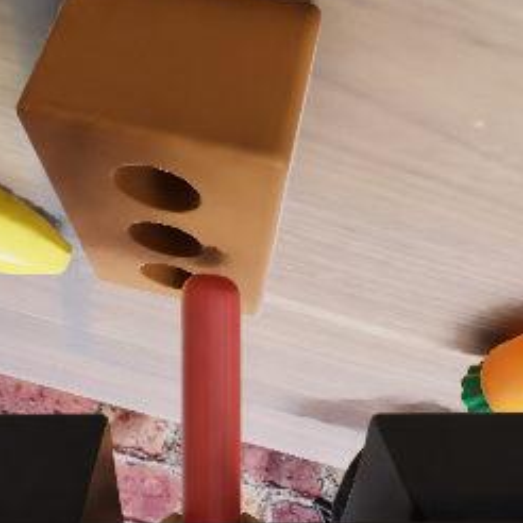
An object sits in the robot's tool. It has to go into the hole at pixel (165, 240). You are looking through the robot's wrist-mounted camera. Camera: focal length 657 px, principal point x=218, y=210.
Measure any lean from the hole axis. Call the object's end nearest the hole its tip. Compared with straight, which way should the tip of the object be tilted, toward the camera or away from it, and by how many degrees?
Away from the camera, 4°

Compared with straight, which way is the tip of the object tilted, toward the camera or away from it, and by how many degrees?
Toward the camera, 4°

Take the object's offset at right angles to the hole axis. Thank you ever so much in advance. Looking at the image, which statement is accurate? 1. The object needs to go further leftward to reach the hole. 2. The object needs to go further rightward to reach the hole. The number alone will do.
1

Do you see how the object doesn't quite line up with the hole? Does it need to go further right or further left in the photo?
It needs to go further left.

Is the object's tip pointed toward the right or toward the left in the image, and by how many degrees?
Toward the left, 10°

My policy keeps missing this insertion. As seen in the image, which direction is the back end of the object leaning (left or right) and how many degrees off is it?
Right, 10 degrees

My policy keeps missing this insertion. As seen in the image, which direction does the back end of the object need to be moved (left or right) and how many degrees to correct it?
Left, 10 degrees
